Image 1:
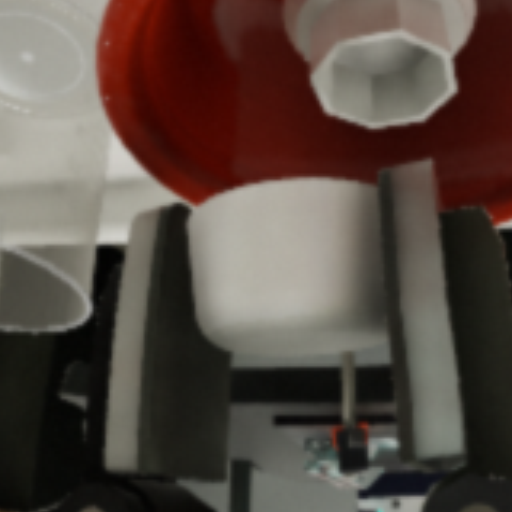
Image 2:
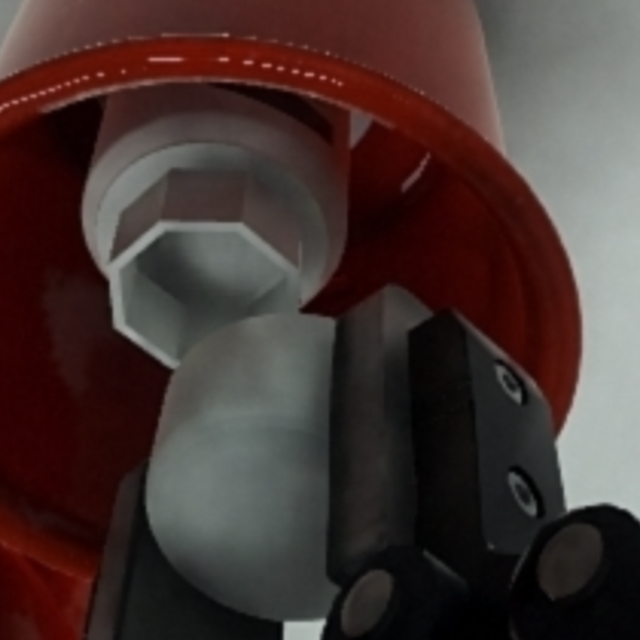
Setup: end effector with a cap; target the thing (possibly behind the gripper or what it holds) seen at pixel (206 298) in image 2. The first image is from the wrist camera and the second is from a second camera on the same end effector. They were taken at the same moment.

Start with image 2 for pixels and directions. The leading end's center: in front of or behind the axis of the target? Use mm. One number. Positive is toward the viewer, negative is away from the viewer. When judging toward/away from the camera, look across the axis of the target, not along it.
5.3
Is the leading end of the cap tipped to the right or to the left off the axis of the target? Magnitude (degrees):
7° right
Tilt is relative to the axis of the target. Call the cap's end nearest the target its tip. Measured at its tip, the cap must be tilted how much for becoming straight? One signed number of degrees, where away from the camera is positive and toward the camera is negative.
-4°
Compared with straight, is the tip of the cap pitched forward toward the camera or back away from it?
The tip is pitched back away from the camera.
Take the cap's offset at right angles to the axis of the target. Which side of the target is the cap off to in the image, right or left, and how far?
Right, 13.2 mm
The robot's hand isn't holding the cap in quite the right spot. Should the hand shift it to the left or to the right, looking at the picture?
It should shift it to the left.
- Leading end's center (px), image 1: (299, 225)
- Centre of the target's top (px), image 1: (383, 83)
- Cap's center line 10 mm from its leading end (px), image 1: (303, 293)
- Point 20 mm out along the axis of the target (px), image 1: (389, 181)
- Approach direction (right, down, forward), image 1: [0.00, -0.87, 0.49]
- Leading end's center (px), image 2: (304, 432)
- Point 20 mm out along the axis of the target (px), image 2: (192, 400)
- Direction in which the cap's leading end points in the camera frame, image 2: [0.10, -0.54, 0.83]
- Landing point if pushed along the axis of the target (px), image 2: (310, 275)
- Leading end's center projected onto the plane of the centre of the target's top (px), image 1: (303, 71)
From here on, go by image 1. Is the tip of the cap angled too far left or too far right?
Too far left
